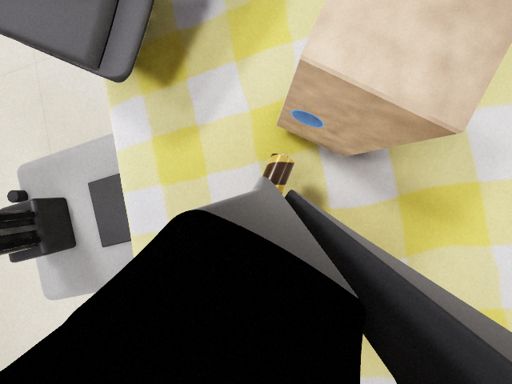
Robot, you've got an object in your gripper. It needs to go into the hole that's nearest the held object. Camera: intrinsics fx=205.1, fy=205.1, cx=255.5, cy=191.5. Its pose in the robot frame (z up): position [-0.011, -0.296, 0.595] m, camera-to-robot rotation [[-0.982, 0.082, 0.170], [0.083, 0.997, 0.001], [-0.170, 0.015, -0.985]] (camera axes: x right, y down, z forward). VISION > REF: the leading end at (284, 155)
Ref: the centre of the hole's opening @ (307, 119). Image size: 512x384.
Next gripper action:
Tilt the object's back end 2.5° to the left and 9.4° further from the camera, pivoting on its leading end. Move the object 2 mm to the right and 8 mm nearer to the camera. Then slide it straight in.
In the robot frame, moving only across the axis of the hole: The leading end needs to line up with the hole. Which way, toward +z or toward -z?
+z
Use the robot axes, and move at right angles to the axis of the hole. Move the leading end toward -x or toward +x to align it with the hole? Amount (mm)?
-x, 2 mm
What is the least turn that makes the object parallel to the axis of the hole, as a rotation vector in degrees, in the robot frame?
[-8, 5, -3]
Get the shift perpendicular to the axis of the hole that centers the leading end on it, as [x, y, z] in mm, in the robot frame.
[-2.3, 1.3, 7.8]
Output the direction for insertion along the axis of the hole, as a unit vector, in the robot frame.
[-0.50, -0.87, 0.00]
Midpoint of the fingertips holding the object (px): (271, 197)
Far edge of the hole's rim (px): (304, 123)
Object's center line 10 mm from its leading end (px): (275, 178)
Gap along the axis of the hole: 14 mm
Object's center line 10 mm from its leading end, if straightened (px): (273, 177)
